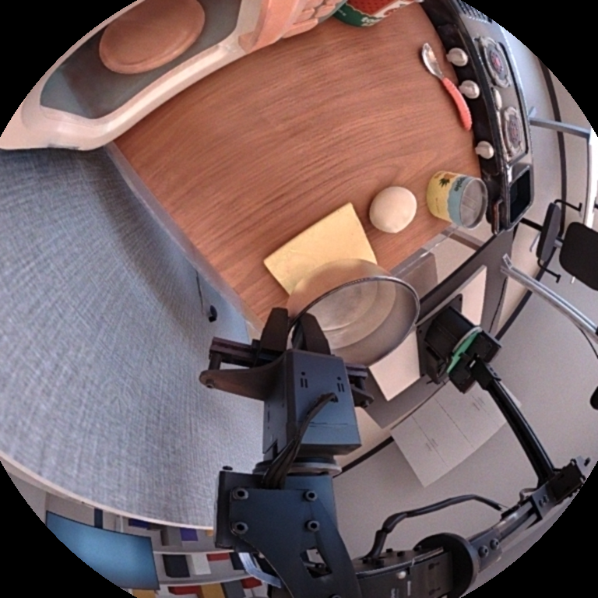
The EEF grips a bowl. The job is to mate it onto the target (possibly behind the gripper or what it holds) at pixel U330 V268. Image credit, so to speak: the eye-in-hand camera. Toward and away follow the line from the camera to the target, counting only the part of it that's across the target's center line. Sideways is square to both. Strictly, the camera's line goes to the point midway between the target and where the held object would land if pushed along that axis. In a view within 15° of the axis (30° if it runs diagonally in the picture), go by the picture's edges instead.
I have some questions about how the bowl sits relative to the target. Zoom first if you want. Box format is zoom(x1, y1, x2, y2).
zoom(180, 160, 410, 390)
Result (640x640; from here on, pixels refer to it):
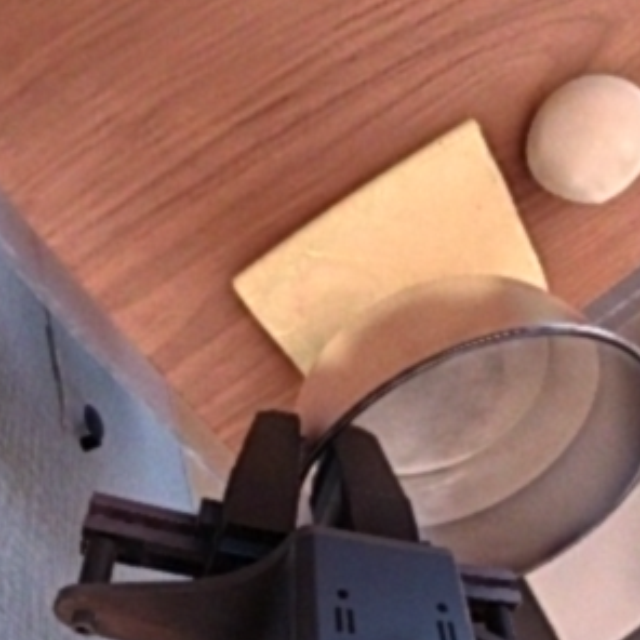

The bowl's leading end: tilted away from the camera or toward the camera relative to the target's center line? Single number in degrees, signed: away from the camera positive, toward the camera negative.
-3

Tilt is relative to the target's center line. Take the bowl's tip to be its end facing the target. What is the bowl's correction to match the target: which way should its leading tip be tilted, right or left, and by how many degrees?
Left, 10 degrees

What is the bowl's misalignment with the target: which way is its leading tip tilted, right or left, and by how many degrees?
Right, 10 degrees
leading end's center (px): (435, 387)
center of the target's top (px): (418, 303)
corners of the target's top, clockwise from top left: (229, 288), (478, 119), (561, 318), (364, 459)
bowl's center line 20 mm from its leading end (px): (455, 428)
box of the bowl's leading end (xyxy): [310, 277, 550, 473]
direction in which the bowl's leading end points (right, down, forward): [-0.21, -0.64, 0.74]
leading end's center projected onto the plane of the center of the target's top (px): (386, 330)
